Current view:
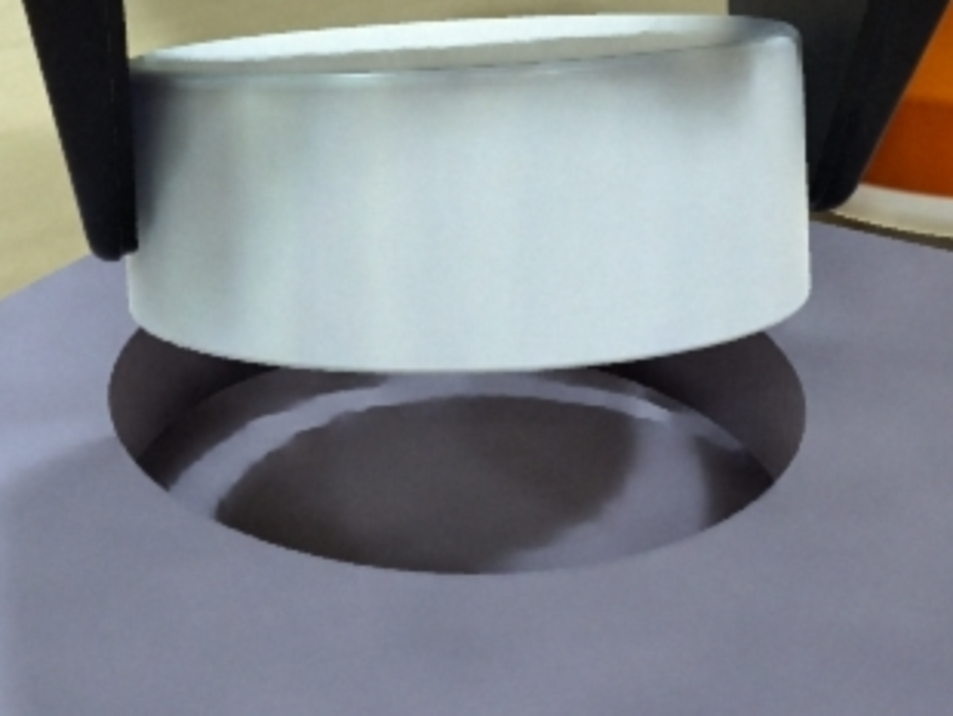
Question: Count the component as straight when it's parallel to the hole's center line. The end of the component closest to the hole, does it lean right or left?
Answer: It leans right.
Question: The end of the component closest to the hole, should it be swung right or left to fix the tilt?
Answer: It should be swung left.
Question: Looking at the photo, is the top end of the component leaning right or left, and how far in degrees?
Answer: Left, 2°
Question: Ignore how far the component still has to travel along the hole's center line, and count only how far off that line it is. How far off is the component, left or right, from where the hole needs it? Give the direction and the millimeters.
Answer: 0.9 mm right
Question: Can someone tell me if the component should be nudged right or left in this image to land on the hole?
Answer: It should be nudged left.
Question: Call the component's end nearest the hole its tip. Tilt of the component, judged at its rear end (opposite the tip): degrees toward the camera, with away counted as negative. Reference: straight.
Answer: -14°
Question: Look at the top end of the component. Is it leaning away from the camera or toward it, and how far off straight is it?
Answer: Away from the camera, 14 degrees
